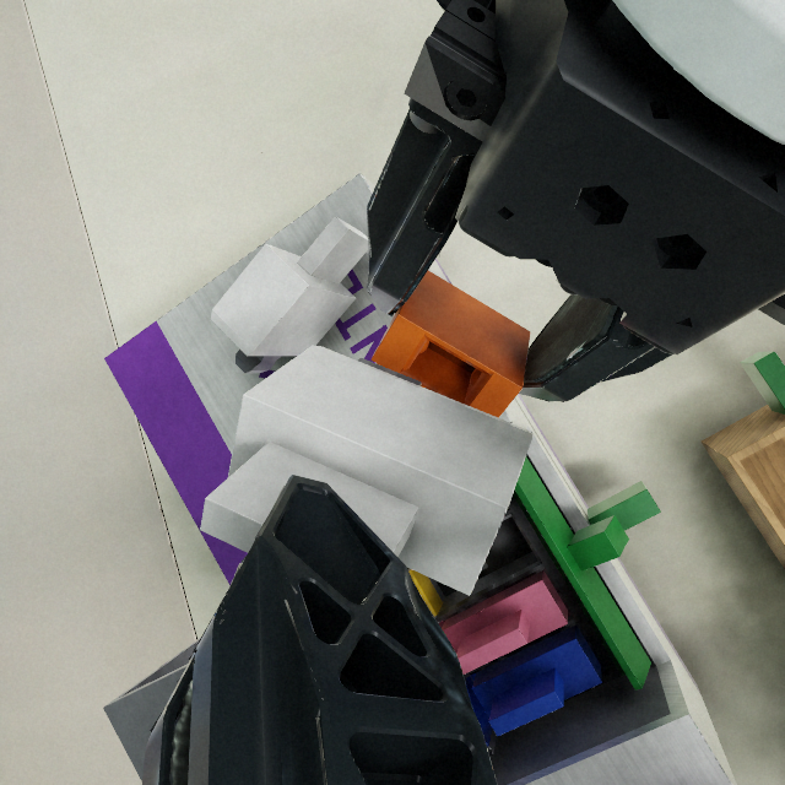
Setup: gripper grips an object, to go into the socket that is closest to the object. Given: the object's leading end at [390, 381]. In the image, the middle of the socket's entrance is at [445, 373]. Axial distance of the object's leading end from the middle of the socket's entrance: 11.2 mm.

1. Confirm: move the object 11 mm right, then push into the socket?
Not yet. Swing the object's tail end 9 degrees right and 8 degrees farther from the camera, pivoting on its leading end. Turn it 14 degrees clockwise, as seen from its tail end. Then make that move, and slide it straight in.
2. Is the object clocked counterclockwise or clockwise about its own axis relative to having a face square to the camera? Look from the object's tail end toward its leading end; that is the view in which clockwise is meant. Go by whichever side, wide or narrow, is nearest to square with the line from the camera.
counterclockwise
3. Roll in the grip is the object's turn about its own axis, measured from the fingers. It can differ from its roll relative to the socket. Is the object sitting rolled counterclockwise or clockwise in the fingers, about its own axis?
counterclockwise
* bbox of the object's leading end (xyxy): [360, 356, 422, 405]
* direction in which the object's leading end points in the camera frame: [0.33, -0.37, 0.87]
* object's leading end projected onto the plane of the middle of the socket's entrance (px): [402, 355]
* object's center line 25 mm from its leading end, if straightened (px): [358, 453]
